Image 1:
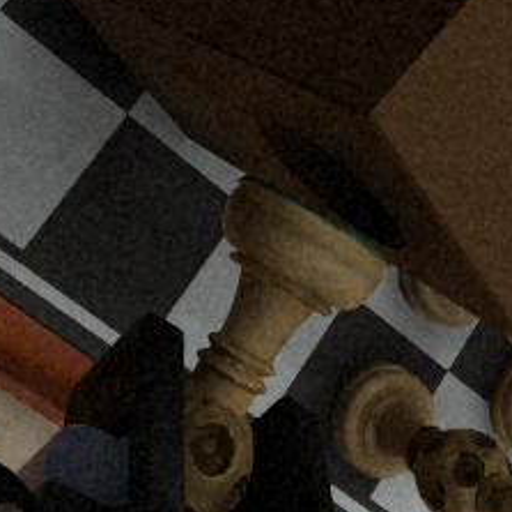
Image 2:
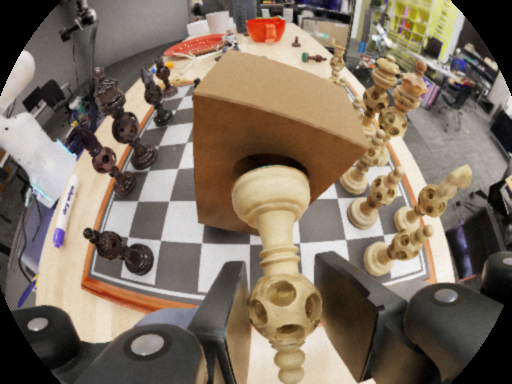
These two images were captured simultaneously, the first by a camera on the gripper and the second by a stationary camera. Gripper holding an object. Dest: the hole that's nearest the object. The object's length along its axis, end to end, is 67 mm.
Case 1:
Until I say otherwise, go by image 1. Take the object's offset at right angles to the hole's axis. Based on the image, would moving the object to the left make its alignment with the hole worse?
No
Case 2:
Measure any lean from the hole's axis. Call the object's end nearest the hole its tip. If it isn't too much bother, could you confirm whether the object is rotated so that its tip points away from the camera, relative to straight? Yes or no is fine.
No
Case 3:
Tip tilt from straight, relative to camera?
4° toward the camera.
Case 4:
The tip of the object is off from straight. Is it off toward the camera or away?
toward
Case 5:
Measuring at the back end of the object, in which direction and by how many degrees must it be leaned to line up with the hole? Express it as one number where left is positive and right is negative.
+12°
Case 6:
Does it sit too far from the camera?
No.
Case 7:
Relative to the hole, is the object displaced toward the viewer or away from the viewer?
Toward the viewer
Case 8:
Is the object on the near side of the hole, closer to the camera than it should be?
Yes
